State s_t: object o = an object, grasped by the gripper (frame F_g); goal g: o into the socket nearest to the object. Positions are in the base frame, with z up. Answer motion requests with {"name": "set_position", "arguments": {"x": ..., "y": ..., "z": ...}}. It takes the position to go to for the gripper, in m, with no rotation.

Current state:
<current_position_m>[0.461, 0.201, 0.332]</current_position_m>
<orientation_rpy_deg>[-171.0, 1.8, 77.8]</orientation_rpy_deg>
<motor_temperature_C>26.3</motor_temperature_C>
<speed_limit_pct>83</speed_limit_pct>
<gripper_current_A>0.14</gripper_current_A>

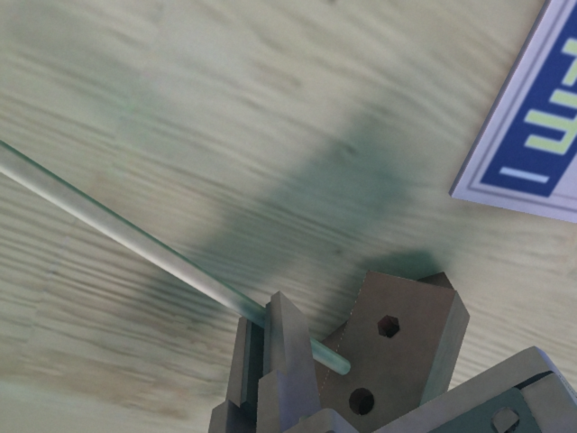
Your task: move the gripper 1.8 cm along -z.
{"name": "set_position", "arguments": {"x": 0.461, "y": 0.201, "z": 0.314}}
